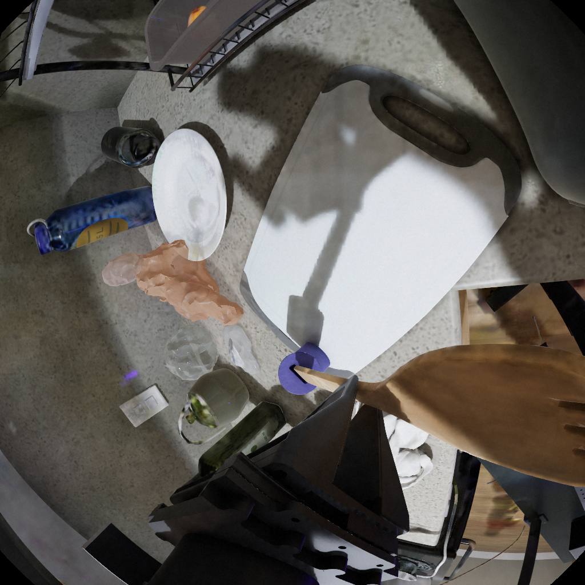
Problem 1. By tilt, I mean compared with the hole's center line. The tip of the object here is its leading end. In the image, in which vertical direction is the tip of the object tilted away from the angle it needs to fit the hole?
Up

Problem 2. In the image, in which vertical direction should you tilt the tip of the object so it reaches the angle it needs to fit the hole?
Down

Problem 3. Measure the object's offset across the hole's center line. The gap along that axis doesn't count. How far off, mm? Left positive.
-1.9 mm

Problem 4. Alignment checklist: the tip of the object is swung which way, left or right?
left

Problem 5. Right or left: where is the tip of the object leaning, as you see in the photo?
left
